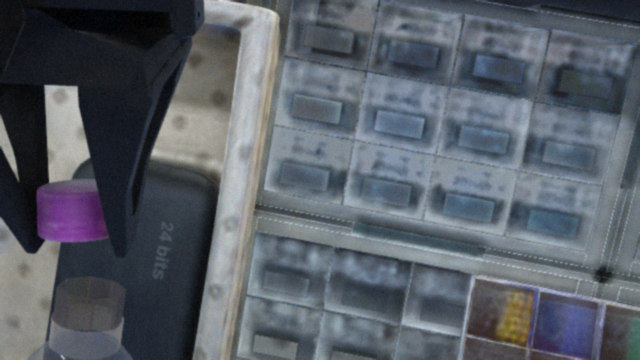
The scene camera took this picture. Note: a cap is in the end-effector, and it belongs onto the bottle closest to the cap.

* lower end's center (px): [82, 231]
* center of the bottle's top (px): [91, 288]
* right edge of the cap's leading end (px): [125, 229]
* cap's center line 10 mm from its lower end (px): [80, 204]
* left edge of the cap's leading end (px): [38, 234]
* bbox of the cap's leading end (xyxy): [38, 221, 125, 242]
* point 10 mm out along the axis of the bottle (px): [94, 262]
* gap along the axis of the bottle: 0.0218 m
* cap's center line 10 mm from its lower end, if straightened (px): [85, 205]
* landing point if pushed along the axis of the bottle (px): [75, 288]
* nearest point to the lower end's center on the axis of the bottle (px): [98, 232]

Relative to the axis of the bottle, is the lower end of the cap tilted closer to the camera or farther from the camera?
closer

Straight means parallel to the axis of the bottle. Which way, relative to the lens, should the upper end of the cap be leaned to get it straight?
Toward the lens

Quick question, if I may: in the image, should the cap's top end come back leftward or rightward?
It should come back 9° rightward.

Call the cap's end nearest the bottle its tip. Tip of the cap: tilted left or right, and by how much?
Right by 9°
